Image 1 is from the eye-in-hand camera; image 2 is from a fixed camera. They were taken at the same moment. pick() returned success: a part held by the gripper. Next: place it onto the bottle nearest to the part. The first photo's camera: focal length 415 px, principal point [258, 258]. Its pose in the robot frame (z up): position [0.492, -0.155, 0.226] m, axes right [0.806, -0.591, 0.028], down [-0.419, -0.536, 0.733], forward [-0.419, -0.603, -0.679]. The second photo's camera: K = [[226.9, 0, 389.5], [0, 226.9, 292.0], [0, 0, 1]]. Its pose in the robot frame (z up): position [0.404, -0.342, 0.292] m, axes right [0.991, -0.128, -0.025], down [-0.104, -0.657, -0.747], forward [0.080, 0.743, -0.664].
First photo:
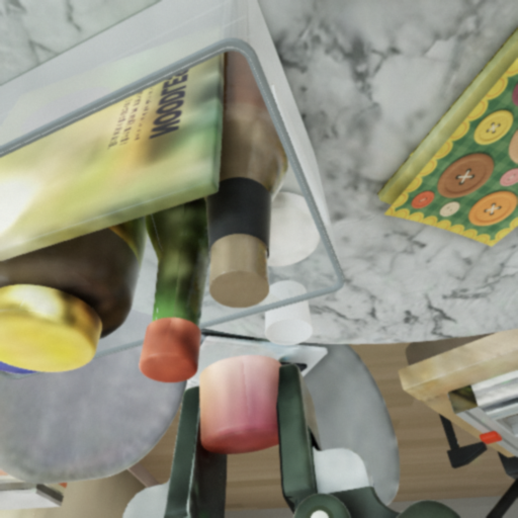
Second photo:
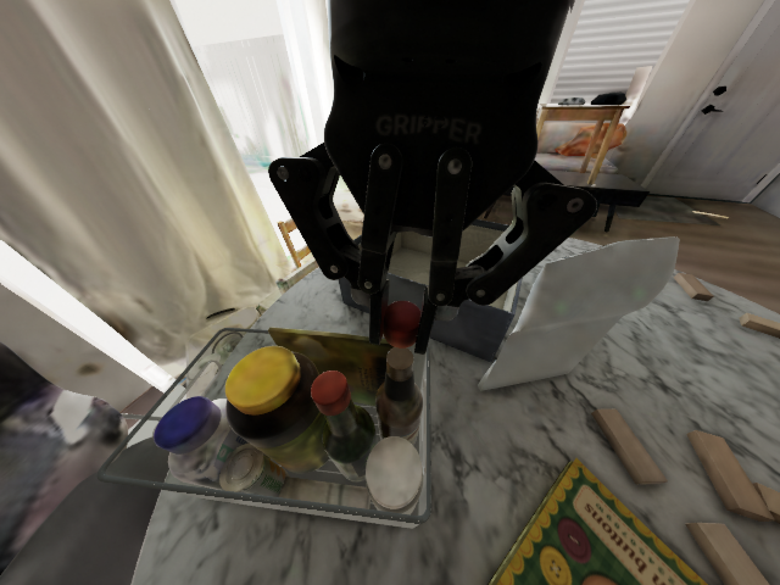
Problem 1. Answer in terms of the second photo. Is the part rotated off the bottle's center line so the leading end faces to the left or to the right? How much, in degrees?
Left, 4°
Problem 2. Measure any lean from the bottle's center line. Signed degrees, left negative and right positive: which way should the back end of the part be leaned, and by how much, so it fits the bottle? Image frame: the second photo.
-4°
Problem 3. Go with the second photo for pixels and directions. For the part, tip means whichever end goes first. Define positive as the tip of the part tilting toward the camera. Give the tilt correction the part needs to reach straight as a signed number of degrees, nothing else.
7
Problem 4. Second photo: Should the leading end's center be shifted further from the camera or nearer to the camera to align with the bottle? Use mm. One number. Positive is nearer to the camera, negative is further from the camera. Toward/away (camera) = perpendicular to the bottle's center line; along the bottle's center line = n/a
-0.1
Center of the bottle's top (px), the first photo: [239, 290]
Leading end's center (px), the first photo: [241, 373]
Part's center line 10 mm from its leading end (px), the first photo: [245, 407]
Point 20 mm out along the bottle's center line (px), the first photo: [239, 339]
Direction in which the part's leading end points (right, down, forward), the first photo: [-0.14, -0.78, 0.61]
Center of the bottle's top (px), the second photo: [400, 357]
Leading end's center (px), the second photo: [401, 331]
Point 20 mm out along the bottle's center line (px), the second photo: [400, 342]
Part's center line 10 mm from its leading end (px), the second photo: [402, 323]
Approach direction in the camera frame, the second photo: [0.02, 0.75, 0.66]
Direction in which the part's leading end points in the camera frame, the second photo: [-0.03, 0.66, 0.75]
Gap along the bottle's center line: 31.8 mm
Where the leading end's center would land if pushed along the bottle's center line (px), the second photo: [400, 357]
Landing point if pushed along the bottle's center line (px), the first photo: [241, 290]
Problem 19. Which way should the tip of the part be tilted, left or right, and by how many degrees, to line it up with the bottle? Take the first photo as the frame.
Right, 6 degrees
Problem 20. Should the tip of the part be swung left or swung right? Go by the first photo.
It should be swung right.
